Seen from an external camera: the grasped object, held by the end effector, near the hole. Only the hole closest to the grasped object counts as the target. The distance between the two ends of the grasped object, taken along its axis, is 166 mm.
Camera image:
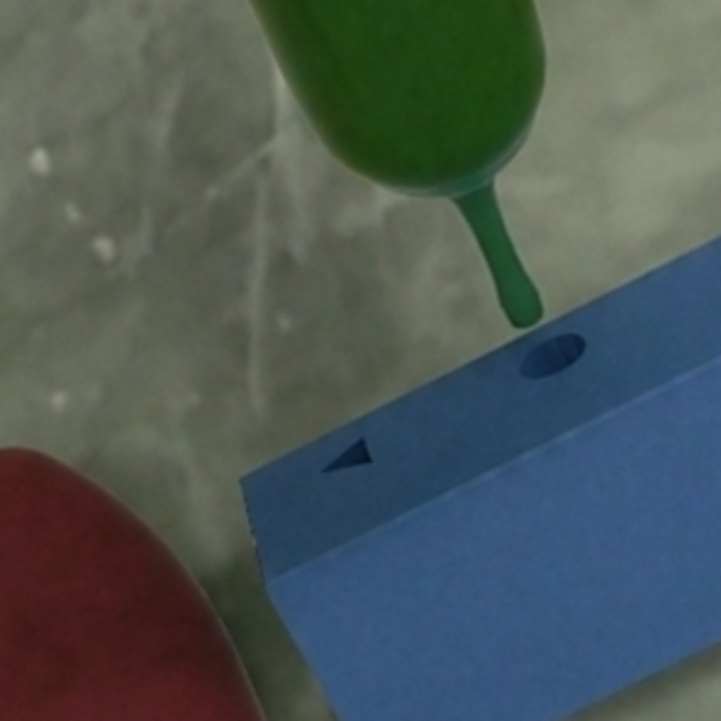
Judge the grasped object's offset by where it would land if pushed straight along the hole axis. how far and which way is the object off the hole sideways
1 mm left
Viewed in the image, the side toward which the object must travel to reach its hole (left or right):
Right
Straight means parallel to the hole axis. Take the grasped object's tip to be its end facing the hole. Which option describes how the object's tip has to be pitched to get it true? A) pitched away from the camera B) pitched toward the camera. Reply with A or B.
B
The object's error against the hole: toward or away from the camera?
Away
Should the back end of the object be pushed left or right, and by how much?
Left, 2°
